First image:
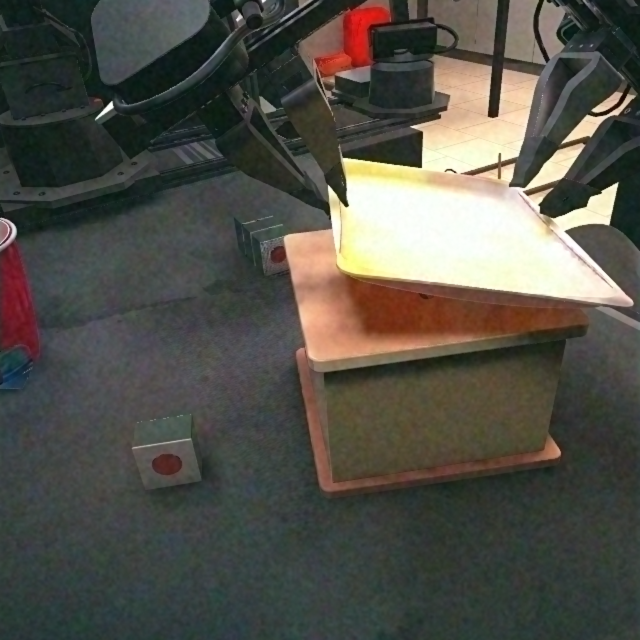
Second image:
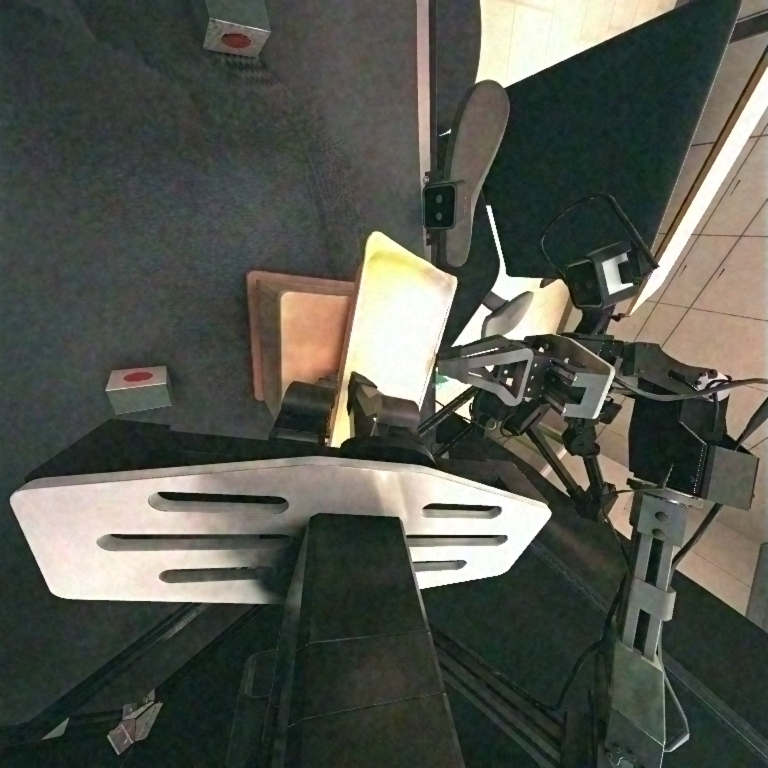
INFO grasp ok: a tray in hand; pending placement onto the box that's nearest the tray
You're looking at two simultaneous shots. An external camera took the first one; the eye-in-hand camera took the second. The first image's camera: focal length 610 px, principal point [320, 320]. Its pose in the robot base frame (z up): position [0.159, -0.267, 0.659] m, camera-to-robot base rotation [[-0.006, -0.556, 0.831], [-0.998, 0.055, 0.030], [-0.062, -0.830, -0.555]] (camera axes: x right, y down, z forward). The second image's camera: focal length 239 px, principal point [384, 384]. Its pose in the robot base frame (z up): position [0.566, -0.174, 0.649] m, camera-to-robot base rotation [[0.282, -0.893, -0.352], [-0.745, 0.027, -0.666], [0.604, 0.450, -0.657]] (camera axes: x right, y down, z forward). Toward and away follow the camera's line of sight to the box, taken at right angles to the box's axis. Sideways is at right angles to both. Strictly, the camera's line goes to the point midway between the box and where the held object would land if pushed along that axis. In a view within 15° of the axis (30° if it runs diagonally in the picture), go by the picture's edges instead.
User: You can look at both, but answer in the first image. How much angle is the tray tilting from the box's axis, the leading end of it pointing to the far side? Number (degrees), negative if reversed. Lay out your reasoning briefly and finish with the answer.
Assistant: Leading end at [441, 232]
10 mm back along its center line: [445, 216]
If it were straight, that would be at [442, 217]
The difference has a component of 0.8 px to the far side
At about 0.7 px/mm, that's 0.8 / 0.7 = 1.1 mm
Its back end leans asin(1.1 / 10) = 6° that way, so its leading end points to the near side
Answer: -6

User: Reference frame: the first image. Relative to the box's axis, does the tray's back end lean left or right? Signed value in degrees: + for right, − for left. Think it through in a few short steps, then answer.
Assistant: Leading end at [441, 232]
10 mm back along its center line: [445, 216]
If it were straight, that would be at [442, 217]
The difference has a component of 3.2 px right
At about 1.71 px/mm, that's 3.2 / 1.71 = 1.9 mm
Its back end leans asin(1.9 / 10) = 11° that way, so its leading end points left
Answer: 11

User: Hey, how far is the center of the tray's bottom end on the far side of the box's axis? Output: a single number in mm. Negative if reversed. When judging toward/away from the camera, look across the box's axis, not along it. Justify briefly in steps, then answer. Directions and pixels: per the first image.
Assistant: The first image: leading end at [441, 232], box at [415, 272]
The second image: leading end at [387, 373], box at [359, 376]
Let g be the gap along the axis, d the offset away from the first image's camera, and s the offset to the right in the first image
s ≈ 14.8 mm
In the first image it looks 24.1 mm out along the axis: 0.87 g + 0.49 d - 0.01 s = 24.1
In the second image it looks -18.6 mm across the axis (down is positive): -0.93 d - 0.36 s = -18.6
Solving: g = 19.8 mm, d = 14.3 mm
Answer: 14.3

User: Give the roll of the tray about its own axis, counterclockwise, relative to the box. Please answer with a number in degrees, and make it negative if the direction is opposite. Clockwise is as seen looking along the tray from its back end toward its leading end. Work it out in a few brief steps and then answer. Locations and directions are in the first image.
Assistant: Across its leading end, its midline runs from [334, 218] to [546, 245]
Matched to the box, that would run from [335, 223] to [541, 240]
So it's rolled about 7° clockwise
Answer: -7
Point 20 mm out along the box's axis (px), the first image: [416, 242]
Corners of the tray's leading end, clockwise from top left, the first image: [328, 174], [503, 198], [615, 320], [342, 288]
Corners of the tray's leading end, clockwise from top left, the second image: [358, 242], [444, 285], [401, 437], [319, 482]
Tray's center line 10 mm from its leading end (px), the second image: [396, 377]
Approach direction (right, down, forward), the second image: [-0.60, -0.45, 0.66]
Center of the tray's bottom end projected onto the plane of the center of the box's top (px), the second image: [375, 365]
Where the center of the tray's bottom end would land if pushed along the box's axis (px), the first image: [440, 261]

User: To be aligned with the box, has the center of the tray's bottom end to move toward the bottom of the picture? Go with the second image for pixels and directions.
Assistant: Yes
